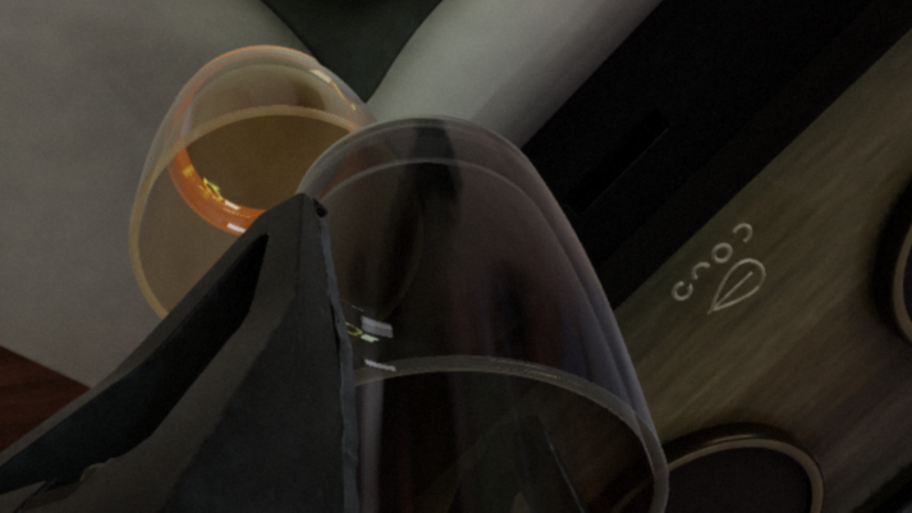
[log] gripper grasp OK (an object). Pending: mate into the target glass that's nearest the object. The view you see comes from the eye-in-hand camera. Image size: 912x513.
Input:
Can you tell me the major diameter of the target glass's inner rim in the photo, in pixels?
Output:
279
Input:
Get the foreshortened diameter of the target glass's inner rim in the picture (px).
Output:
242
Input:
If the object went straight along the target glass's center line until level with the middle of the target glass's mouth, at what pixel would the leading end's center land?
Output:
[413, 211]
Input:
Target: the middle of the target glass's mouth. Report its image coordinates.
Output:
[283, 247]
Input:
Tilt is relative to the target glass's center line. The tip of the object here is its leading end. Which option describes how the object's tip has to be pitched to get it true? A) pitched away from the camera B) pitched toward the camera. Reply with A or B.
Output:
A
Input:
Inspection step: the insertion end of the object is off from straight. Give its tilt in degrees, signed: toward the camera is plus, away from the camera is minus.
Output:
6°
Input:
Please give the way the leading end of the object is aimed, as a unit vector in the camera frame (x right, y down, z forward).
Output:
[-0.05, -0.59, 0.80]
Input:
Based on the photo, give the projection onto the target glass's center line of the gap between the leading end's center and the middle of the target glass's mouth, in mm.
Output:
8.9
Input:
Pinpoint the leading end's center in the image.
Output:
[420, 227]
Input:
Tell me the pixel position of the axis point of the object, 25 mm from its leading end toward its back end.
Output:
[426, 295]
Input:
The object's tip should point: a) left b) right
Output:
a
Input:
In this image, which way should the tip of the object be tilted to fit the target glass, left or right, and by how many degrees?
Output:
Left, 12 degrees
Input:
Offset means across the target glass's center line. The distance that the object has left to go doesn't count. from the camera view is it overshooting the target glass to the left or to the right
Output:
to the right
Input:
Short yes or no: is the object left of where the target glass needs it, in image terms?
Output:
No
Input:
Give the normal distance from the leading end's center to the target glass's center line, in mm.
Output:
33.5
